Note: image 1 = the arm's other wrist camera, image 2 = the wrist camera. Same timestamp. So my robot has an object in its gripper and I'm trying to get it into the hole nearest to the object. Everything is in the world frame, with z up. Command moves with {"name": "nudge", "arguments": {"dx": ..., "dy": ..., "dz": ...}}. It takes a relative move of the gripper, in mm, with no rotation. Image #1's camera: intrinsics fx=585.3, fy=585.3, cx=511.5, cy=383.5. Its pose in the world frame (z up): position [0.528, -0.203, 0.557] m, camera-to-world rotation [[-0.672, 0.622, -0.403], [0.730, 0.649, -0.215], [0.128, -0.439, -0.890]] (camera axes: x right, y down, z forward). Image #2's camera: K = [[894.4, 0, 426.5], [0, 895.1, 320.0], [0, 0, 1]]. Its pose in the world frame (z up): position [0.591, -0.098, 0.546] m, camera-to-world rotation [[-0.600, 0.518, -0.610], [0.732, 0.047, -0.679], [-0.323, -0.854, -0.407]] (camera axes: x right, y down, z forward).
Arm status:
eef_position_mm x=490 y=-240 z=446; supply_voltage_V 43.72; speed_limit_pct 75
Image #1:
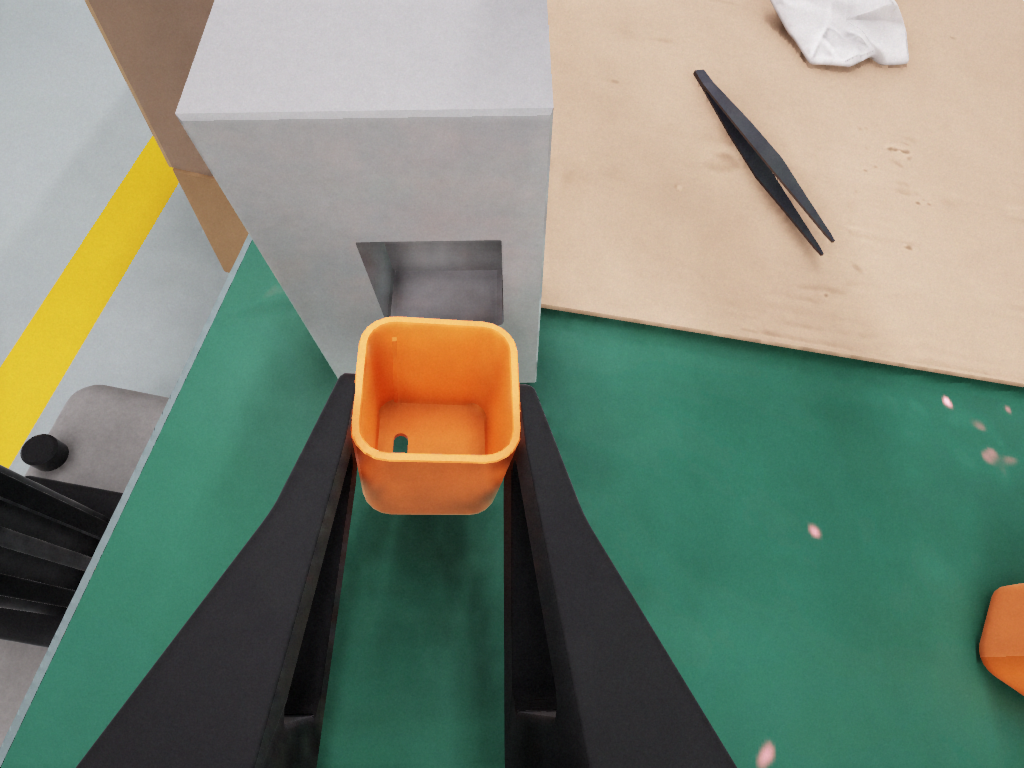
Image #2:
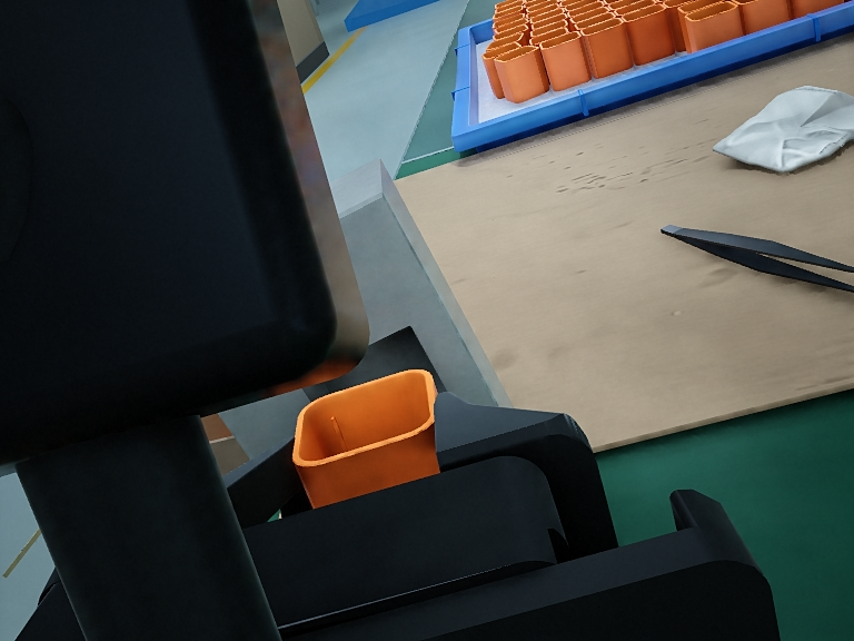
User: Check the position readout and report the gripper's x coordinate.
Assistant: 490 mm
